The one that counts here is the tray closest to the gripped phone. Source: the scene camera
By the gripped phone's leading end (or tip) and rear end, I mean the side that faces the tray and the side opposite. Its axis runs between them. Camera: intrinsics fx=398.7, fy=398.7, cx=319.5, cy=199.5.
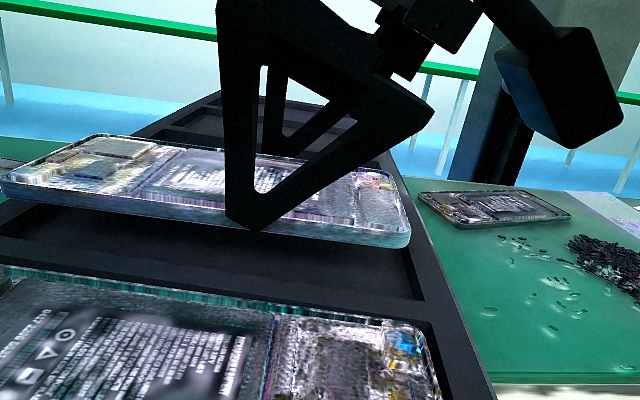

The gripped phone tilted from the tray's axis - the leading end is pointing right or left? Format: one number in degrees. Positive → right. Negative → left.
+1
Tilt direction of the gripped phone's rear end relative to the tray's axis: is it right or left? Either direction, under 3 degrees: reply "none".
none
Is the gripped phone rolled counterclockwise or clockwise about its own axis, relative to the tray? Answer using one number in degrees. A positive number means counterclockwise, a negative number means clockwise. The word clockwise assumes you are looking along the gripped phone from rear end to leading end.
0
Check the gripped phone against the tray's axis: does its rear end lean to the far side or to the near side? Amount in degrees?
0 degrees
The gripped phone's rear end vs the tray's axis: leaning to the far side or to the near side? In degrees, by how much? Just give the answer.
0 degrees
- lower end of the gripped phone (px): x=227, y=189
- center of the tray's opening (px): x=232, y=222
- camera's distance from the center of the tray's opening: 20.4 cm
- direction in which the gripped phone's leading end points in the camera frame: [-0.13, 0.90, 0.41]
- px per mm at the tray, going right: 2.1
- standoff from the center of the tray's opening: 0.0181 m
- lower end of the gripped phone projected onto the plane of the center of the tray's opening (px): x=225, y=222
